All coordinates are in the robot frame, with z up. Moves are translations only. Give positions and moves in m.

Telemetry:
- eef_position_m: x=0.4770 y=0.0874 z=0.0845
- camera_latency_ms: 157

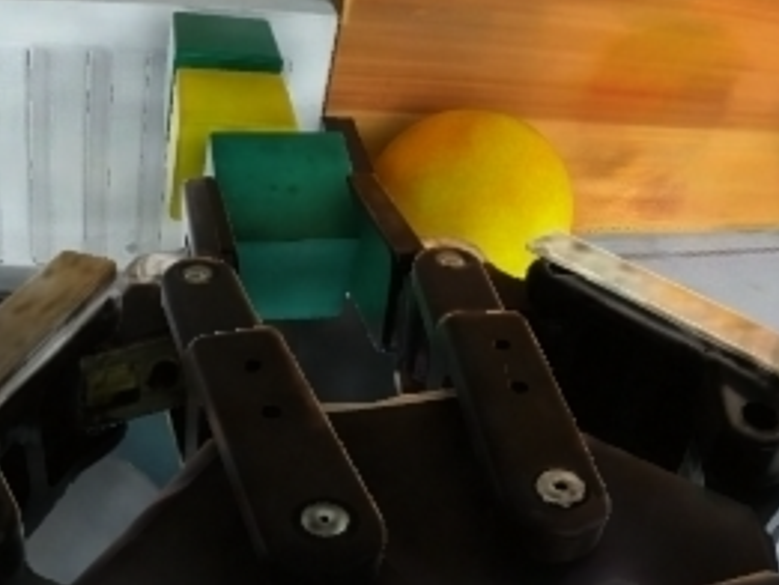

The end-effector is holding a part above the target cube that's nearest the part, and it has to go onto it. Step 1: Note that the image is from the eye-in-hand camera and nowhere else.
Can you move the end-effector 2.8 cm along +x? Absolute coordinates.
x=0.5050 y=0.0874 z=0.0845

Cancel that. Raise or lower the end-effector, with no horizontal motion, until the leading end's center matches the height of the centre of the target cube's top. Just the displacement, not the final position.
x=0.0000 y=0.0000 z=-0.0121

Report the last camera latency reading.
157 ms
